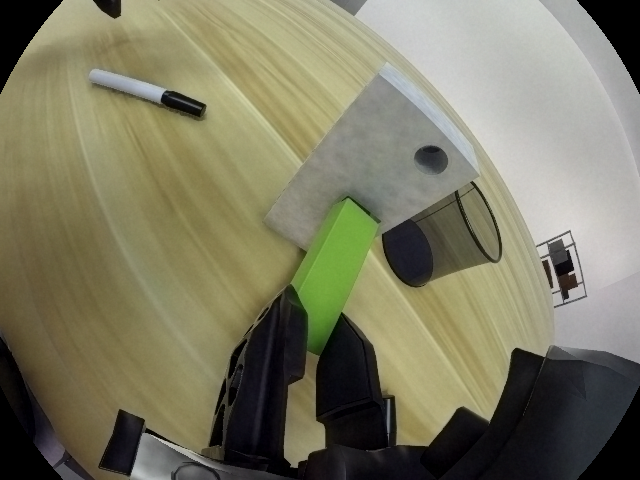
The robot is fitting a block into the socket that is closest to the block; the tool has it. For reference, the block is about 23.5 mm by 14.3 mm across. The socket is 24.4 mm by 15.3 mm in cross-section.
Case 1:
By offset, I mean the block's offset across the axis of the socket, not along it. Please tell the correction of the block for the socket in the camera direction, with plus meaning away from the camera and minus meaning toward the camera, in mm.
+4.7 mm

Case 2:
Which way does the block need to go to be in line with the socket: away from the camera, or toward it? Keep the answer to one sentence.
It needs to go away from the camera.

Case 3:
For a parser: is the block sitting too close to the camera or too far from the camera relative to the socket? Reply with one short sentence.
It is too close to the camera.

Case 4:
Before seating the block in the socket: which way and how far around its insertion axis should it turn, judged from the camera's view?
counterclockwise 5.6°

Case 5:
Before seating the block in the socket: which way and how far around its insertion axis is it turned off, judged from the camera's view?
clockwise 5.6°

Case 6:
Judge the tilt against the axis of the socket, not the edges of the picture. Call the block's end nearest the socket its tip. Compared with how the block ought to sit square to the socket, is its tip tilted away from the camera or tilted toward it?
Toward it

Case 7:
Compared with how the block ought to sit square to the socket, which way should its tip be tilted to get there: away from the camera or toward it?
Away from the camera

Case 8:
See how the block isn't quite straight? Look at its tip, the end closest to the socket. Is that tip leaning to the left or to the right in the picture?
Right

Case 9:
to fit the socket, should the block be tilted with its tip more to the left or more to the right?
left
